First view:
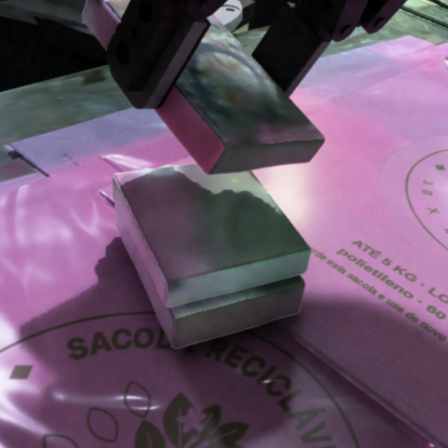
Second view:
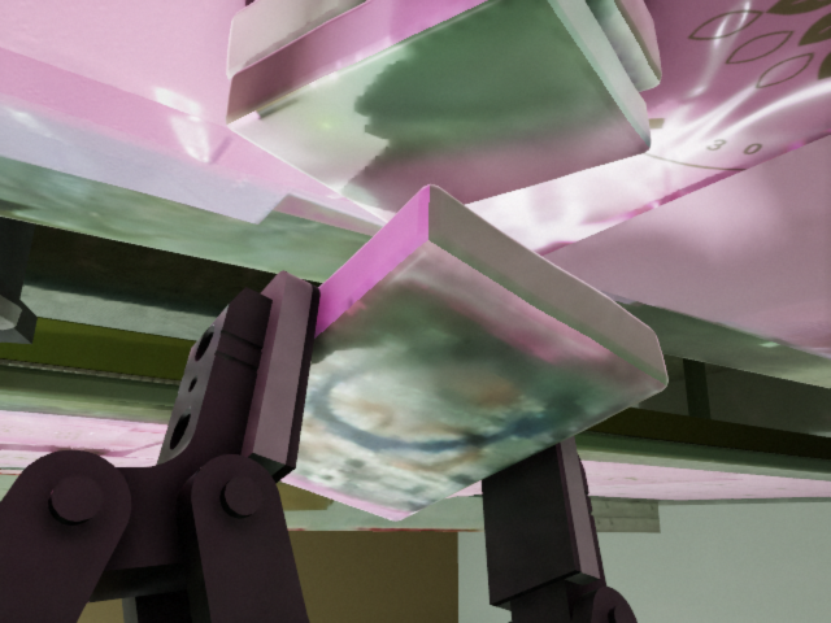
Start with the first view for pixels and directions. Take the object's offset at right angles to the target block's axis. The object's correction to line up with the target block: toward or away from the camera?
Toward
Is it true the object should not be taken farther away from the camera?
Yes
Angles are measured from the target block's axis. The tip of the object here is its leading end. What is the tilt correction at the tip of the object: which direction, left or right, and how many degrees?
Right, 22°
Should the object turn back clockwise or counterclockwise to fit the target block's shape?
clockwise
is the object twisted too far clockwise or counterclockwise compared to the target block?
counterclockwise
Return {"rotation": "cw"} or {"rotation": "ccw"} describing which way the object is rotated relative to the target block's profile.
{"rotation": "ccw"}
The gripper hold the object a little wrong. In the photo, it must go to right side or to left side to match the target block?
Right side
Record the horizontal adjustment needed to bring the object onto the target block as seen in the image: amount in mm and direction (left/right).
7 mm right
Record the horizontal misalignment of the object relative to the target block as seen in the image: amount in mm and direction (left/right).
7 mm left
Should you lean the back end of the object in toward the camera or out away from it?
away
